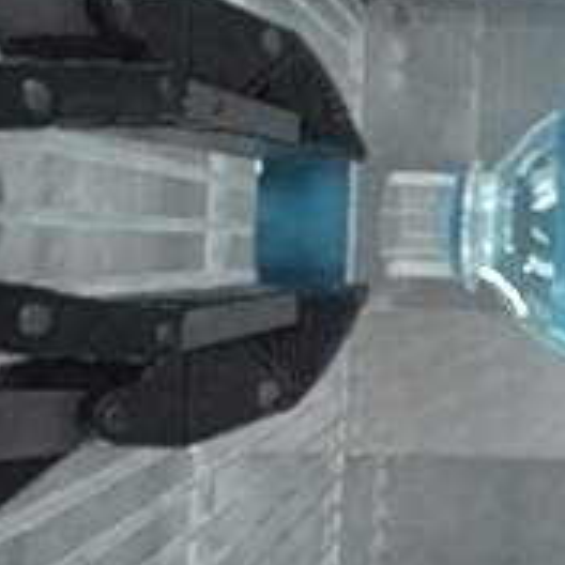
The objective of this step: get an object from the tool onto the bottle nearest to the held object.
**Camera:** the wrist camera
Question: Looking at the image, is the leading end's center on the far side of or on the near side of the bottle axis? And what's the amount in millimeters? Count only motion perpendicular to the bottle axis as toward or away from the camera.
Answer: Unclear from this view: probably between 10.0 mm to the near side and 5.0 mm to the far side. A closer look or another angle would help.
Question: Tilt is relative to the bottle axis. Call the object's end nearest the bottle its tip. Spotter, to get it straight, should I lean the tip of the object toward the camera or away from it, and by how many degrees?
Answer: Toward the camera, 16.5°
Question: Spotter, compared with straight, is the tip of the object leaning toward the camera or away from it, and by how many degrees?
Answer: Away from the camera, 16.5°
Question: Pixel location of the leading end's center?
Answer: (348, 222)
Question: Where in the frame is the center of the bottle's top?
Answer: (391, 223)
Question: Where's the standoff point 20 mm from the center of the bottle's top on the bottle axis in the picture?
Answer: (310, 220)
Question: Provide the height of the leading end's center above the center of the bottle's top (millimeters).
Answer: 9.7 mm
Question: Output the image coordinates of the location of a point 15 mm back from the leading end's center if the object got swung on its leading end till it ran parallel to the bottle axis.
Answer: (286, 220)
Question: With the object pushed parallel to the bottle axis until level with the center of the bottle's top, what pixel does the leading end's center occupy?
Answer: (388, 223)
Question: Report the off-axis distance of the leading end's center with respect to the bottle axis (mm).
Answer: 3.1 mm
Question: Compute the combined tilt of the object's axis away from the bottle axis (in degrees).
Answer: 16.6°
